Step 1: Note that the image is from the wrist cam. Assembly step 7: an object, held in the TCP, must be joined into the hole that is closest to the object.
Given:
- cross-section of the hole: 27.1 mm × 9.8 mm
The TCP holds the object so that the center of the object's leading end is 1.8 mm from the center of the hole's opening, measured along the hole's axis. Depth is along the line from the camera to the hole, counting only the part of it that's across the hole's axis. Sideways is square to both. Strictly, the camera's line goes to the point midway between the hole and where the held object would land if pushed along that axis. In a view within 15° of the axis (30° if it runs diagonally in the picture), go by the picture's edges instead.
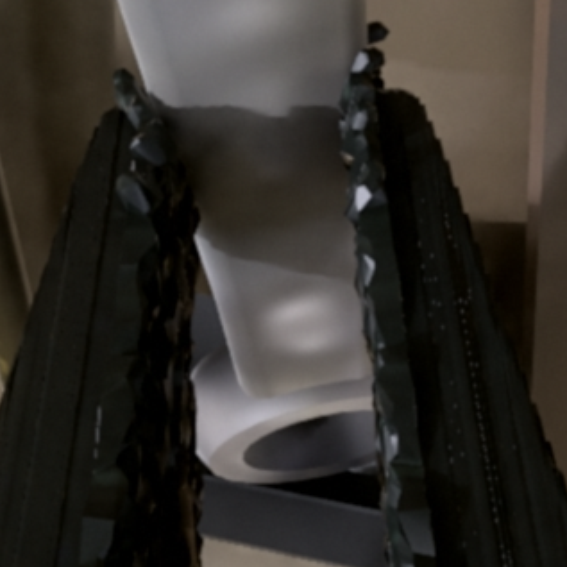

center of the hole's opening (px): (280, 444)
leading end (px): (321, 436)
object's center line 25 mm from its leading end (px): (307, 361)
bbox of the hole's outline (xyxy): [155, 380, 408, 513]
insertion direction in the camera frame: [0.21, 0.52, 0.83]
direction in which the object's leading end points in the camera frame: [0.15, 0.55, 0.82]
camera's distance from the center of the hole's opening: 19.3 cm
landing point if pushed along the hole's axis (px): (323, 441)
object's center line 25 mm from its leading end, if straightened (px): (292, 366)
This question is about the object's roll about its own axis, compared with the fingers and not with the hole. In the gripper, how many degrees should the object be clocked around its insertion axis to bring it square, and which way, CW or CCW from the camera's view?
11° CW
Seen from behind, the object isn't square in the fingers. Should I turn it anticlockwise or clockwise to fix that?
clockwise
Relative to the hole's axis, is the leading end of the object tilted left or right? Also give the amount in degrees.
3° left
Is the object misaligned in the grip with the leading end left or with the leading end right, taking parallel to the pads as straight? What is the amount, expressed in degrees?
0°
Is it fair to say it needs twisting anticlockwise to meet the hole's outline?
No
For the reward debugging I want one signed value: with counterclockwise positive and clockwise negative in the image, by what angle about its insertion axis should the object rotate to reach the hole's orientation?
-24°
